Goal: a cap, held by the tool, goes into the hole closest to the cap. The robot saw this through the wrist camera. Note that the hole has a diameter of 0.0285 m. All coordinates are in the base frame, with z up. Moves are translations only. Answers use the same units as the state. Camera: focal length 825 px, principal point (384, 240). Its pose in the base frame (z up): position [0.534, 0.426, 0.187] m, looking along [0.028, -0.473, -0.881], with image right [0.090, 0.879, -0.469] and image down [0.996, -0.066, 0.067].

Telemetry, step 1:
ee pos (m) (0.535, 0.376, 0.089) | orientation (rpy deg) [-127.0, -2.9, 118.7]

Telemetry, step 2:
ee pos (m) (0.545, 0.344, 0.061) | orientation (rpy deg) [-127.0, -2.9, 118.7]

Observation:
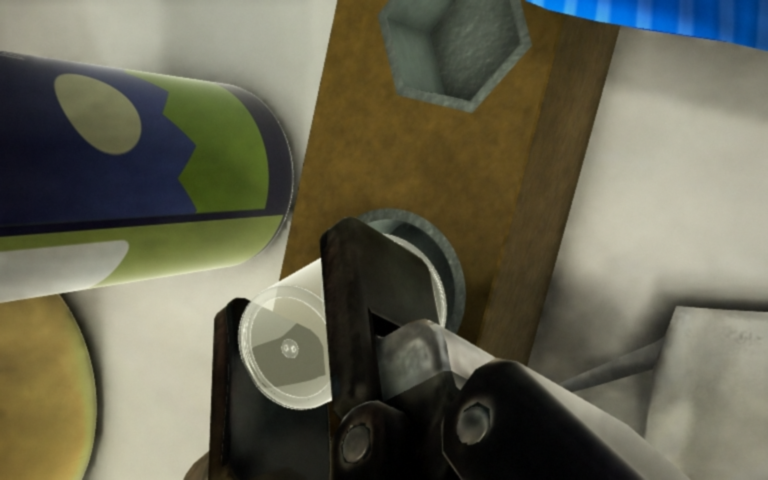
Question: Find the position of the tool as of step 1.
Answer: (0.535, 0.376, 0.089)
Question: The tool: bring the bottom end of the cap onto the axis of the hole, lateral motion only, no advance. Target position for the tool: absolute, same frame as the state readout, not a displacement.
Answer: (0.543, 0.343, 0.061)
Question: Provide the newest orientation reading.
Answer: [-127.0, -2.9, 118.7]
